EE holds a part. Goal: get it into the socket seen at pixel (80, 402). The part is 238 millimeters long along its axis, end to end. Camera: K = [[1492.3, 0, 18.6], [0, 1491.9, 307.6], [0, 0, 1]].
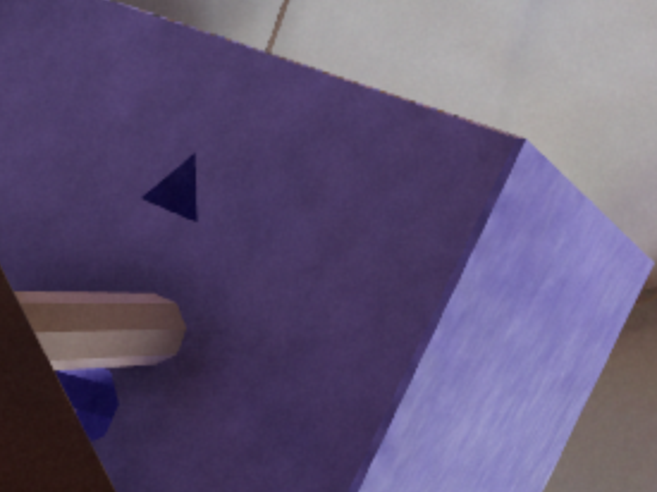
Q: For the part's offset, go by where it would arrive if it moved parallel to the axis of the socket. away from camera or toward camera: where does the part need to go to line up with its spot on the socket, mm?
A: away from camera, 7.9 mm

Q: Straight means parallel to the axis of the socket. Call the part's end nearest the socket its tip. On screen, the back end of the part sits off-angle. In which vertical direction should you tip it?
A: Up

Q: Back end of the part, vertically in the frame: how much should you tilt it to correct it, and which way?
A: 10°, up

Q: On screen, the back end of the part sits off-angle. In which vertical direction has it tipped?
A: Down

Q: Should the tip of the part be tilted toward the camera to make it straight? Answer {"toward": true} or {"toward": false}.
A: {"toward": true}

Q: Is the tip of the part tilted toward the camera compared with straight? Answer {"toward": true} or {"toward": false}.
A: {"toward": false}

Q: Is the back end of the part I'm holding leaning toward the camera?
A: Yes.

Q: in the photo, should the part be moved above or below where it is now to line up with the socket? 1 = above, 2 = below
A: 2

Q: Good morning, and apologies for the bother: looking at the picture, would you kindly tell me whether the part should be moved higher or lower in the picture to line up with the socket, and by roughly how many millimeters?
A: Lower, by 9.0 mm

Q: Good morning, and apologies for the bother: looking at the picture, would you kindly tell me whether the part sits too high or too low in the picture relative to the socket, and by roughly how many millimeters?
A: Too high, by 9.0 mm
